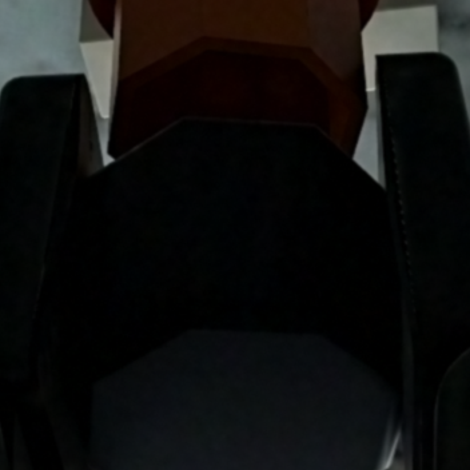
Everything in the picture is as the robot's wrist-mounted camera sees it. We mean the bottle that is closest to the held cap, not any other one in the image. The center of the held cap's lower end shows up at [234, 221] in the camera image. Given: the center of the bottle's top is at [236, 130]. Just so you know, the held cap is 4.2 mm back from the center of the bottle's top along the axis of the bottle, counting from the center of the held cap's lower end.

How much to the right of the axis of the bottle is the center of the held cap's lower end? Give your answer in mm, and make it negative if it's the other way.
-0.3
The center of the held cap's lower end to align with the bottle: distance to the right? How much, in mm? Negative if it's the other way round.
+0.3
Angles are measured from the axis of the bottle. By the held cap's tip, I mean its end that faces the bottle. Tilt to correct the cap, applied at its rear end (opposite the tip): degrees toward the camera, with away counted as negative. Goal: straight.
-4.4°
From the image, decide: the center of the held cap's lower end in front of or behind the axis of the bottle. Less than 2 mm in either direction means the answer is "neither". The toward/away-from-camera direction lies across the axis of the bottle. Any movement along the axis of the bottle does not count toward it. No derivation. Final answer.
behind
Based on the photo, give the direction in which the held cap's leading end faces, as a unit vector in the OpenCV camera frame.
[-0.06, -0.67, 0.74]
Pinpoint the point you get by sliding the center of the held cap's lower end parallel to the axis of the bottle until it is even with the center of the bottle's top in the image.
[234, 184]
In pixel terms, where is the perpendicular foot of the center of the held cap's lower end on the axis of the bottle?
[237, 168]
